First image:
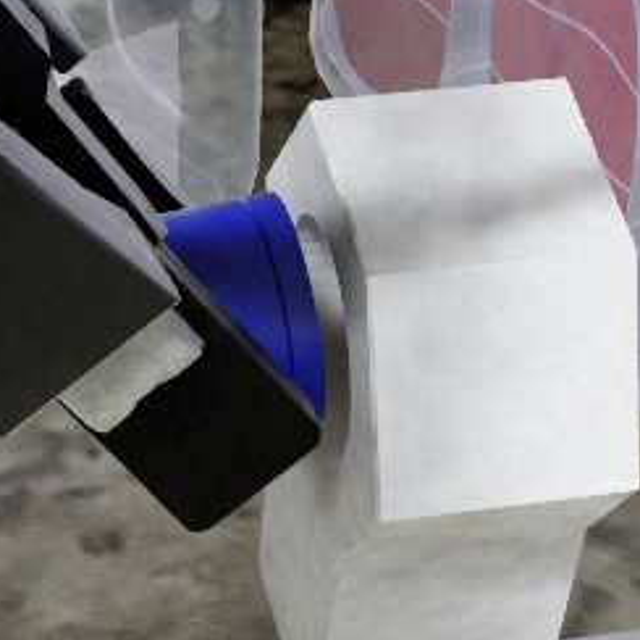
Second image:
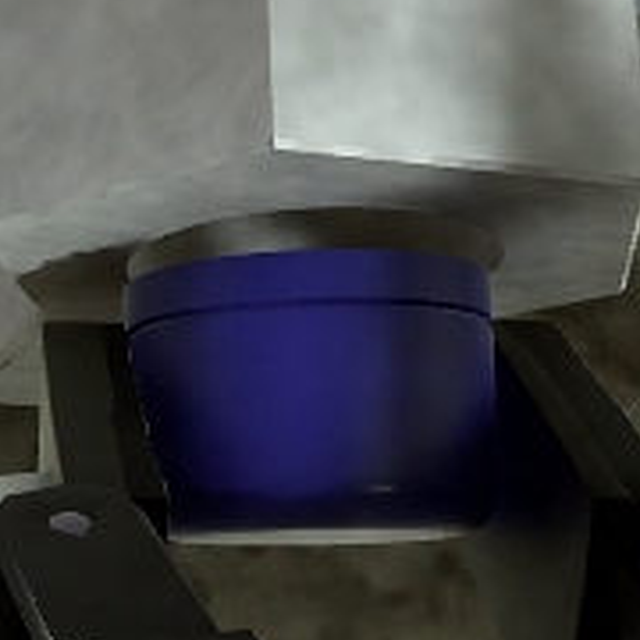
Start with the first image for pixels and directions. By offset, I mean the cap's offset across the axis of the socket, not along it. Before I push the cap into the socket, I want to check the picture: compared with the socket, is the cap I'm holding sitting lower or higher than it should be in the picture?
higher

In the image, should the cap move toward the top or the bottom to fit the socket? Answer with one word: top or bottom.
bottom

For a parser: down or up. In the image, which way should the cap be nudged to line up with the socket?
down

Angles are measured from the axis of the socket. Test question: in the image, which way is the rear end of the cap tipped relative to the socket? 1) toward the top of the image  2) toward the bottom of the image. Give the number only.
2

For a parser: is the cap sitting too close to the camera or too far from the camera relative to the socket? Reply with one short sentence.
It is too close to the camera.

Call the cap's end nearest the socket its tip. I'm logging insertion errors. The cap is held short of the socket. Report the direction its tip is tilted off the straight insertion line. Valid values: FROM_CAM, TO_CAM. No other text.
TO_CAM
